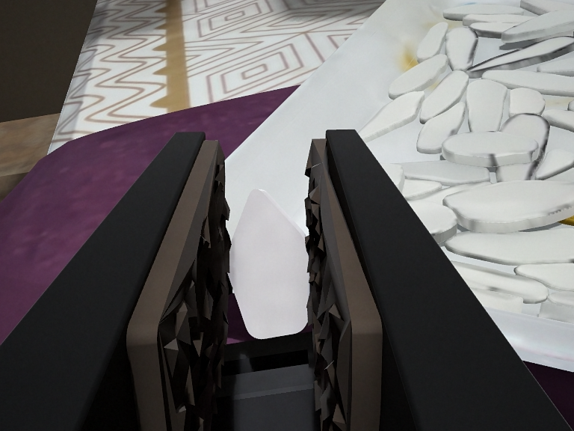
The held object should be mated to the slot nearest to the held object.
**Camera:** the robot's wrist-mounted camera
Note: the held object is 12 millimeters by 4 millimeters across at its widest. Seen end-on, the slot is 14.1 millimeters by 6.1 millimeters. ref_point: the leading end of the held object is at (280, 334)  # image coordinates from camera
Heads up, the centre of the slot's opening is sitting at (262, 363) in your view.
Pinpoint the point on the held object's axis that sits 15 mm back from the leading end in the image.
(266, 232)
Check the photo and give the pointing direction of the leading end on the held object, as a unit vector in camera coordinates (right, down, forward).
[0.14, 0.99, 0.00]
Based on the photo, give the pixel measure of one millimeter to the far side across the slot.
2.4
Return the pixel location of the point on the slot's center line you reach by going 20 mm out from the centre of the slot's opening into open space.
(241, 234)
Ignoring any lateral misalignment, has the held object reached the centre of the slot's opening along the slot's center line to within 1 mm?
No
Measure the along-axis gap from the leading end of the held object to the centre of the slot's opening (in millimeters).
5 mm
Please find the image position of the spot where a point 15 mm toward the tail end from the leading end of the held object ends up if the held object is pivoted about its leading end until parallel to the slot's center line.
(264, 233)
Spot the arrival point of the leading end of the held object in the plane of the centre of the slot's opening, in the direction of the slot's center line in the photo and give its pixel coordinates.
(285, 367)
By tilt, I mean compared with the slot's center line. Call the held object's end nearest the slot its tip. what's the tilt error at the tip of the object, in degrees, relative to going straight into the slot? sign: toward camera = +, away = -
+7°
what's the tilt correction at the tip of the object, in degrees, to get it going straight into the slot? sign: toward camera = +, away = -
-7°
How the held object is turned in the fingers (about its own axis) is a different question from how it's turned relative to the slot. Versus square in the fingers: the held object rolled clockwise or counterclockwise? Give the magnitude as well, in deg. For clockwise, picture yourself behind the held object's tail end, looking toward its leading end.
Clockwise, 10°
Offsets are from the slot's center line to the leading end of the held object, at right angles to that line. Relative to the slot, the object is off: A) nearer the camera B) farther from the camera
A
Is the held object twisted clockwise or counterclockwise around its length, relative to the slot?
Clockwise
